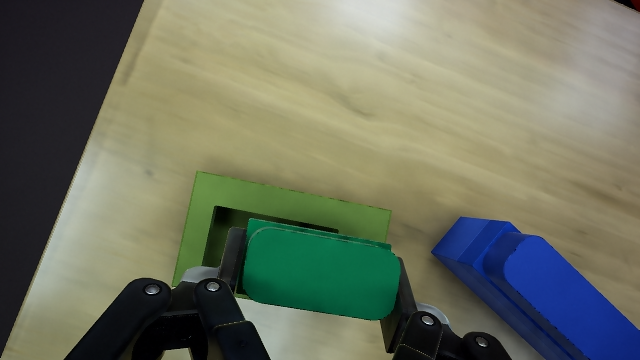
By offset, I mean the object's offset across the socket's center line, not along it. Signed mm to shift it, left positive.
16.9 mm

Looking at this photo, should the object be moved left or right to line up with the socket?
It should be moved left.

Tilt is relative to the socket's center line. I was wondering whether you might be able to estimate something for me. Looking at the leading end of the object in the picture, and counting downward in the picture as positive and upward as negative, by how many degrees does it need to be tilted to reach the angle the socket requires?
-2°

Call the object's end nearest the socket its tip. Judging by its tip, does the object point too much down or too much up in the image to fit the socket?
down

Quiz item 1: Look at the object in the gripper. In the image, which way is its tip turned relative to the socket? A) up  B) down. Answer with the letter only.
B

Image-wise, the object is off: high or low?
Low
